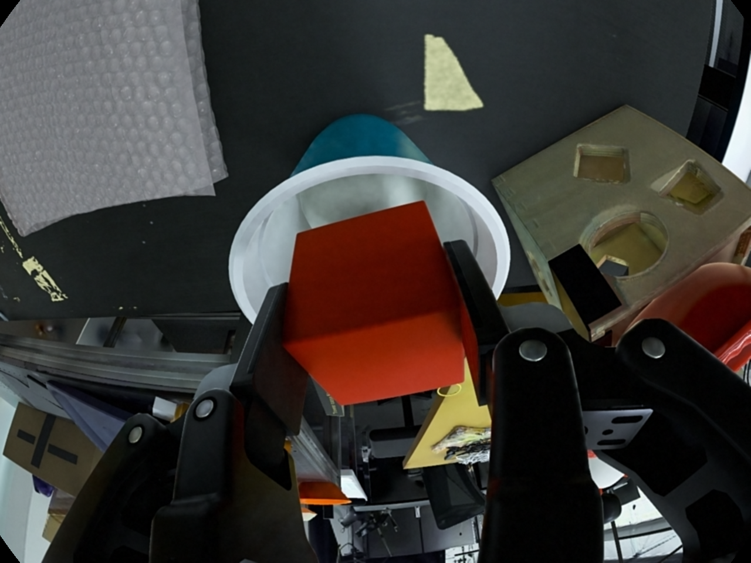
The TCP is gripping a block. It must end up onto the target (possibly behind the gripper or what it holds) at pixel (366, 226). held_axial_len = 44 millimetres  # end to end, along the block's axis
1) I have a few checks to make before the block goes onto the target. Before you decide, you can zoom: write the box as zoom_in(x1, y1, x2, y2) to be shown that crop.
zoom_in(240, 170, 500, 430)
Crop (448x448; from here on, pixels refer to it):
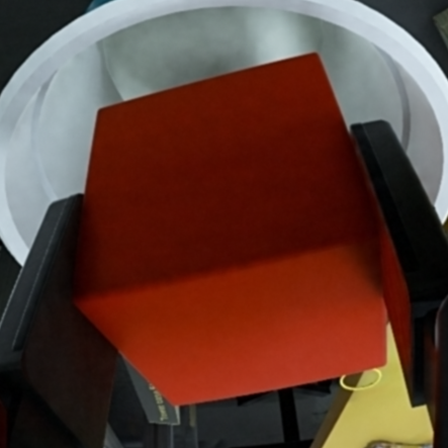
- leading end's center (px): (232, 158)
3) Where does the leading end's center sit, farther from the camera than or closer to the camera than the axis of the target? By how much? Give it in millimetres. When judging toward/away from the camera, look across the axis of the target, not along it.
4.2 mm closer
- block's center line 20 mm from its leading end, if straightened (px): (240, 229)
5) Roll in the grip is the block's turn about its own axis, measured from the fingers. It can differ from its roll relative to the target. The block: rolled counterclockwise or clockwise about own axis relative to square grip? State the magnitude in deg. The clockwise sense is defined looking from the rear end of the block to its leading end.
1 degree clockwise
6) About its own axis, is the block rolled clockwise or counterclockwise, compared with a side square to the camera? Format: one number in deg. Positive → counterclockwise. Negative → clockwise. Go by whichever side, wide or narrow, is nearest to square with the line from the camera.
9
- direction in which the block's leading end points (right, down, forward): [-0.08, -0.72, 0.69]
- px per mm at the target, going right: 3.9
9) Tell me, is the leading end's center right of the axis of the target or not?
yes
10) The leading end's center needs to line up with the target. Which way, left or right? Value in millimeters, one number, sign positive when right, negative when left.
-1.9
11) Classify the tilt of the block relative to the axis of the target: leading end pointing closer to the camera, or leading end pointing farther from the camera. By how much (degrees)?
1 degree closer
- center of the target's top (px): (218, 97)
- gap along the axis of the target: 29.0 mm
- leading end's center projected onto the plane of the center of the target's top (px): (224, 83)
